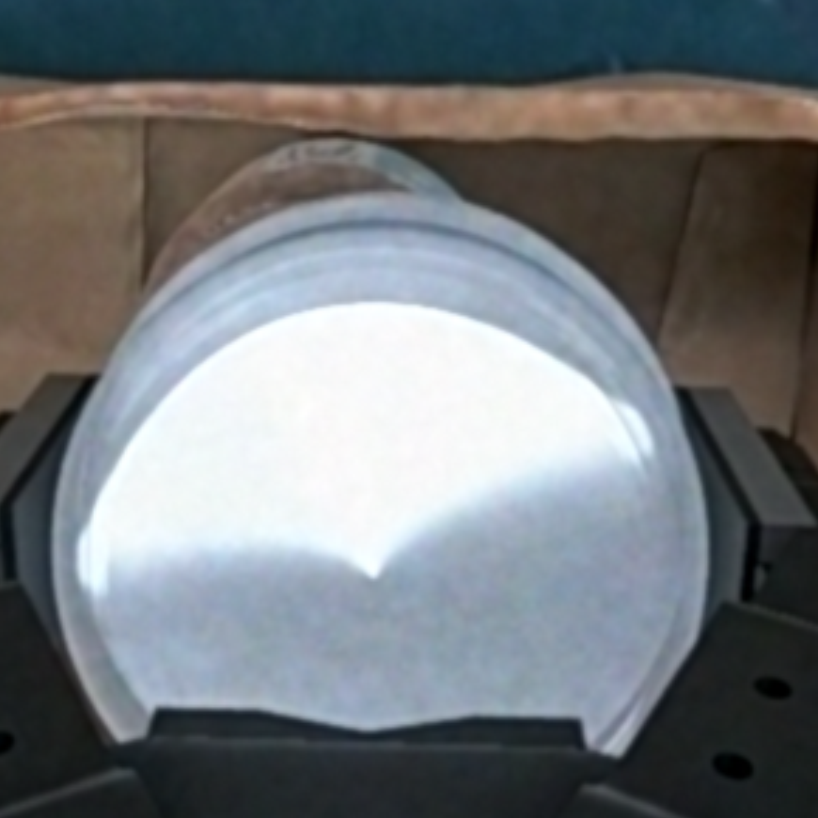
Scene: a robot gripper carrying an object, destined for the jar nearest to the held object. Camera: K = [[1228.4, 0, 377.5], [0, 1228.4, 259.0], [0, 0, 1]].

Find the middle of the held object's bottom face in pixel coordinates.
[385, 472]
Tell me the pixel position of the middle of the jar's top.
[314, 375]
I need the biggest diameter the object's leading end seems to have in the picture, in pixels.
562 px
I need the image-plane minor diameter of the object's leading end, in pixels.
546 px
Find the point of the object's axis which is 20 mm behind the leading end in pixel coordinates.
[380, 521]
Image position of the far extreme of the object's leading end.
[334, 736]
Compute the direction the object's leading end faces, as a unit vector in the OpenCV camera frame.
[0.03, -0.09, 0.99]
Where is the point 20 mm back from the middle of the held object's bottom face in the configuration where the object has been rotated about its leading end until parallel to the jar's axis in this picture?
[380, 541]
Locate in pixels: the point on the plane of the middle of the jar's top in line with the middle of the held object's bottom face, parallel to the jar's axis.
[395, 346]
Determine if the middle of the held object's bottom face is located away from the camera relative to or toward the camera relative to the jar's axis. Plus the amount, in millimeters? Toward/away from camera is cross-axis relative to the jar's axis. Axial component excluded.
toward, 7.9 mm
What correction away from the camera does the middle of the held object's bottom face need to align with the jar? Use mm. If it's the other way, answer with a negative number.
7.9
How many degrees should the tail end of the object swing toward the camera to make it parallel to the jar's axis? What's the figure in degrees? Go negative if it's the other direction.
-6.5
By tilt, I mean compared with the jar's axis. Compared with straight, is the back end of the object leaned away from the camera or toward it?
Toward the camera
